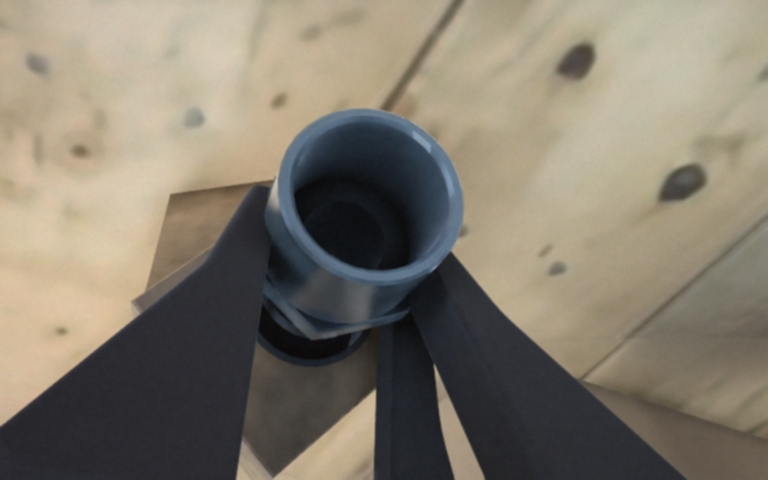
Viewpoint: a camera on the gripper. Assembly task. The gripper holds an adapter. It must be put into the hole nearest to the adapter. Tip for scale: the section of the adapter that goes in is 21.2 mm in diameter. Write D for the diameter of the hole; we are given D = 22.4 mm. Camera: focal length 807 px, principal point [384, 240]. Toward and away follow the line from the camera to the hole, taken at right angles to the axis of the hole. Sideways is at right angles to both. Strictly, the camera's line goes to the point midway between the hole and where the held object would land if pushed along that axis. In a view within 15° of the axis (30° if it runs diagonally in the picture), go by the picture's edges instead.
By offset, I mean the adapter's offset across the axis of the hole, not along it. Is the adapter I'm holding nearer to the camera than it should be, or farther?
It's farther than it should be.
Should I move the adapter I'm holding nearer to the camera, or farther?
I should move it nearer.
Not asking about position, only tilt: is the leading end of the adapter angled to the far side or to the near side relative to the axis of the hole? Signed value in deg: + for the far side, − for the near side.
1
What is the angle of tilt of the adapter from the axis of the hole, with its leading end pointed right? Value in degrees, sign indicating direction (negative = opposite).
-1
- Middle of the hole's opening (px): [310, 298]
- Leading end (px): [315, 284]
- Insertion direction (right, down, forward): [-0.25, 0.36, 0.90]
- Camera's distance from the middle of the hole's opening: 14.8 cm
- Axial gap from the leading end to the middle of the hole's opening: 3.2 mm
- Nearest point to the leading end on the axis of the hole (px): [313, 293]
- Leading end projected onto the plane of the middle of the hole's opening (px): [312, 289]
